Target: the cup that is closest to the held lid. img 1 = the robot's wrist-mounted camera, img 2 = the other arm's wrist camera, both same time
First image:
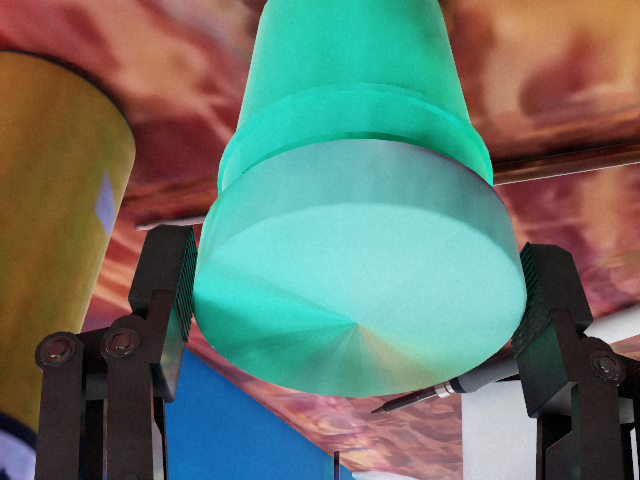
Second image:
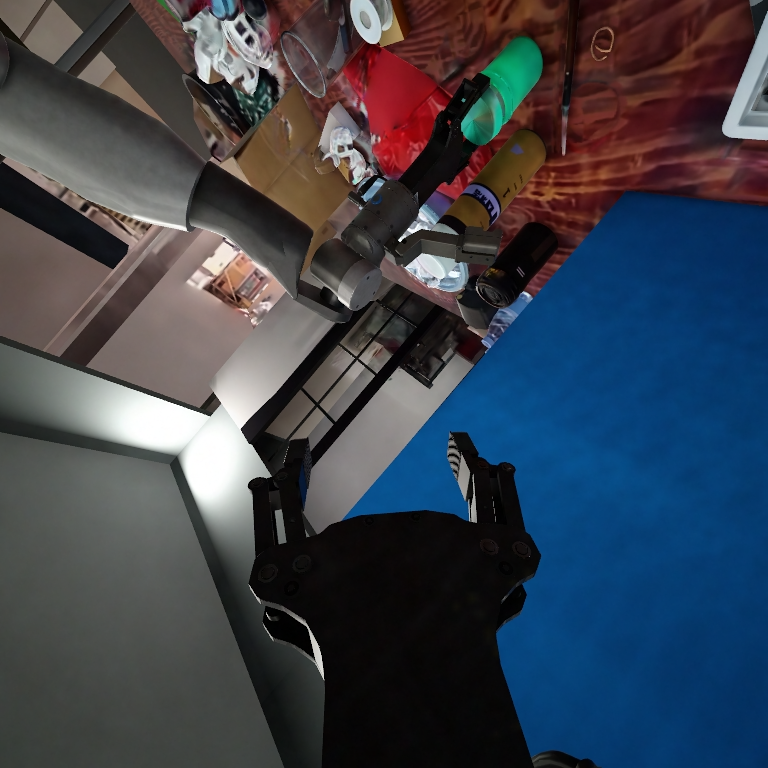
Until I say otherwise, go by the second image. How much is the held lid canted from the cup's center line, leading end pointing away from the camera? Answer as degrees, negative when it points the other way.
-2

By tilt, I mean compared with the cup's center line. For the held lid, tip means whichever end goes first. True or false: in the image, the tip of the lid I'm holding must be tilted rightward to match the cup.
False

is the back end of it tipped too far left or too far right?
left
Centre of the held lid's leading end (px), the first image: x=355, y=262
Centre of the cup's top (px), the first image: x=354, y=231
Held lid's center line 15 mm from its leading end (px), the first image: x=357, y=321
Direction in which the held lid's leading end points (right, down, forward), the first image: [0.02, -0.74, 0.67]
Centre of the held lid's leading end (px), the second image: x=481, y=111
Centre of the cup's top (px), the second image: x=486, y=105
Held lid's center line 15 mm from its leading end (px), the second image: x=473, y=119
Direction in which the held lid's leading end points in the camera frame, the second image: [0.71, -0.71, 0.00]
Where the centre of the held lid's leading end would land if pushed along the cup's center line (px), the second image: x=486, y=105
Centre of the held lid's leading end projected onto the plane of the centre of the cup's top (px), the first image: x=354, y=229
